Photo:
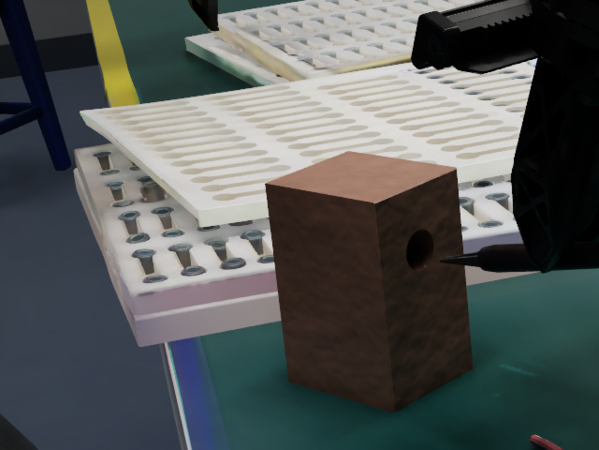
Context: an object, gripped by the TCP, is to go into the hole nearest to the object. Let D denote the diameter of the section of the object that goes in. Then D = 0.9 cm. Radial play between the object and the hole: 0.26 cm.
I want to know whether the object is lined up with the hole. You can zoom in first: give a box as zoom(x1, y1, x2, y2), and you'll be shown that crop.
zoom(380, 200, 530, 350)
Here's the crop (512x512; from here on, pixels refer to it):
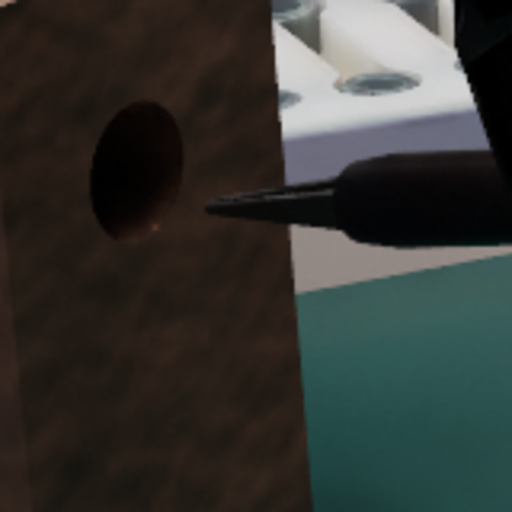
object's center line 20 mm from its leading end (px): (344, 202)
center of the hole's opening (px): (137, 171)
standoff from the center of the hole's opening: 10.2 mm
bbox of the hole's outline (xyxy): [90, 100, 183, 243]
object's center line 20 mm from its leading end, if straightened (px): (371, 239)
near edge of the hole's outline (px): (91, 162)
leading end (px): (209, 206)

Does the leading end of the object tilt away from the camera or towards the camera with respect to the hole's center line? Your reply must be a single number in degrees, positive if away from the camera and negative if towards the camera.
13

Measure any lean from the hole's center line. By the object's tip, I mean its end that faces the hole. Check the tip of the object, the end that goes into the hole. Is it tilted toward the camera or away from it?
Away from it

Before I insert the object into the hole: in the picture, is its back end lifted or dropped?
Lifted
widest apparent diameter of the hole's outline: 144 px
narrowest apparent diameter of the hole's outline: 91 px

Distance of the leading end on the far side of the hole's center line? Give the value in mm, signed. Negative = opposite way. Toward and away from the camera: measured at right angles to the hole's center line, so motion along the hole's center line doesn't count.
-0.6
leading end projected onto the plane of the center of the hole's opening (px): (129, 190)
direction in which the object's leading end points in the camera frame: [-0.56, 0.04, 0.83]
